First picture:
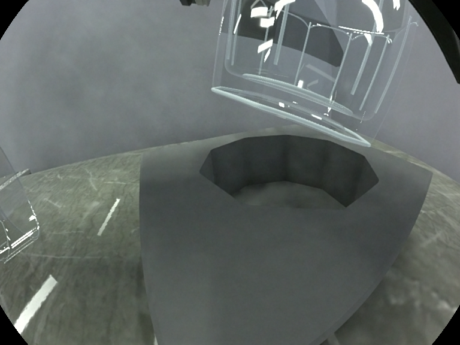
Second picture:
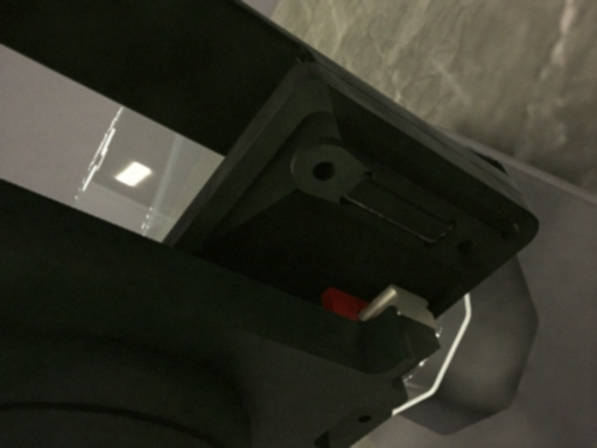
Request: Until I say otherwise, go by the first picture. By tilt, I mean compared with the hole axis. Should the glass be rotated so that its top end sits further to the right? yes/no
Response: no

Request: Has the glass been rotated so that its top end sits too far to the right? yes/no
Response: yes

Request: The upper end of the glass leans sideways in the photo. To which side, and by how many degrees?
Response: Right, 18°
